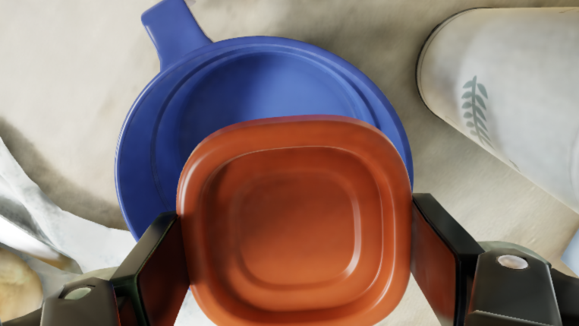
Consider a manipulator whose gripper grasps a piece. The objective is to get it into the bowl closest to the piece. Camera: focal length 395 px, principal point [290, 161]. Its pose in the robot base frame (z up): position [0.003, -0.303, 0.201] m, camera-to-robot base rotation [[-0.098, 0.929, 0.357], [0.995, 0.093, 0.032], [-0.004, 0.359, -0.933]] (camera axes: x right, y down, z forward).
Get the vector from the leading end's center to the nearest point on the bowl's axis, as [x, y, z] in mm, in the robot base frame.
[0.3, -11.1, 0.0]
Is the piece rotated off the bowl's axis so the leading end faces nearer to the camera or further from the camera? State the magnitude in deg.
6.7° further
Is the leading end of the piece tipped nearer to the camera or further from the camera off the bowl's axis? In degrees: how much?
6.7° further
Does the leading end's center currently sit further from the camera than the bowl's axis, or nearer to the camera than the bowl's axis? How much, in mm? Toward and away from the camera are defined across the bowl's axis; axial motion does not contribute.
0 mm
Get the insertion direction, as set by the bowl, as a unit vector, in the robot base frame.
[0.00, 0.00, -1.00]
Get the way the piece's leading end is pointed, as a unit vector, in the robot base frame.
[0.12, 0.01, -0.99]
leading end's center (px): [296, 227]
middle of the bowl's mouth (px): [264, 192]
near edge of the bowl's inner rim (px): [271, 43]
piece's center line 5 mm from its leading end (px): [296, 234]
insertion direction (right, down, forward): [0.00, -0.36, 0.93]
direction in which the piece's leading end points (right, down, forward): [0.01, -0.25, 0.97]
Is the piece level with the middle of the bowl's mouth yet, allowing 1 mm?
no
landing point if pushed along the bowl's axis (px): [295, 194]
